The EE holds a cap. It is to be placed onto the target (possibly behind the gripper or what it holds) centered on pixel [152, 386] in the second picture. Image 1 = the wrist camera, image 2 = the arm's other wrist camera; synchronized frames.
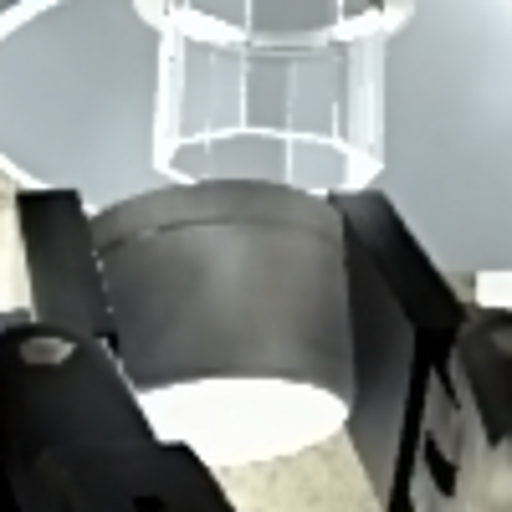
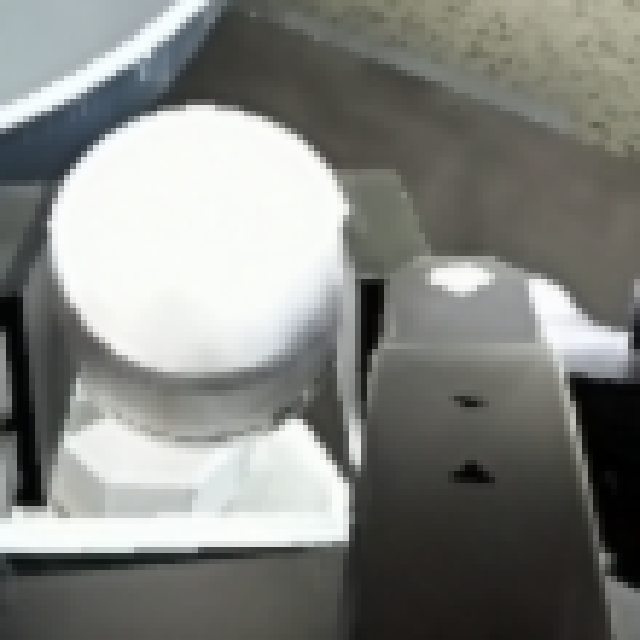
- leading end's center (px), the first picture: [205, 243]
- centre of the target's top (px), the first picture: [265, 166]
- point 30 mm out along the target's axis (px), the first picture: [247, 431]
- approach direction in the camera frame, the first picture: [0.11, -0.96, 0.24]
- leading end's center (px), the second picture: [203, 314]
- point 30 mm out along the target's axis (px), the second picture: [165, 239]
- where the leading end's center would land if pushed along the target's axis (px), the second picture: [198, 350]
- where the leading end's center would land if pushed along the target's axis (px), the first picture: [210, 173]
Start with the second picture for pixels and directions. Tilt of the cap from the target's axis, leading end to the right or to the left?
right
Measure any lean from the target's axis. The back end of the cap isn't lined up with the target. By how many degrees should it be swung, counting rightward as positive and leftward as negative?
+5°
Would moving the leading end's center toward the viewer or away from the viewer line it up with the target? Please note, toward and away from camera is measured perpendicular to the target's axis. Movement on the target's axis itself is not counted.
toward
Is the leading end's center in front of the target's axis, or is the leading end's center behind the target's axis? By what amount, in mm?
behind, 5.5 mm
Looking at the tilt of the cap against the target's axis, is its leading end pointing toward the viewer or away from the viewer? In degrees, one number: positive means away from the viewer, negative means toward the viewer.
14
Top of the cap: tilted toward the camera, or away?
Toward
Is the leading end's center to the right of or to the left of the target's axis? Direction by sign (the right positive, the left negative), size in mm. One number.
4.8
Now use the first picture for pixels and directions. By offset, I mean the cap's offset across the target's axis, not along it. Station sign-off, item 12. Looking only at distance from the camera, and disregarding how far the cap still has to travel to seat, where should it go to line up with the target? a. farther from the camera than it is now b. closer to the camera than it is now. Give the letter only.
b
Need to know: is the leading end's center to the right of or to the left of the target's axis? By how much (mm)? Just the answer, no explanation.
left, 6.2 mm
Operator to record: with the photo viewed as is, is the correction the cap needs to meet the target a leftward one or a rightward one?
Rightward
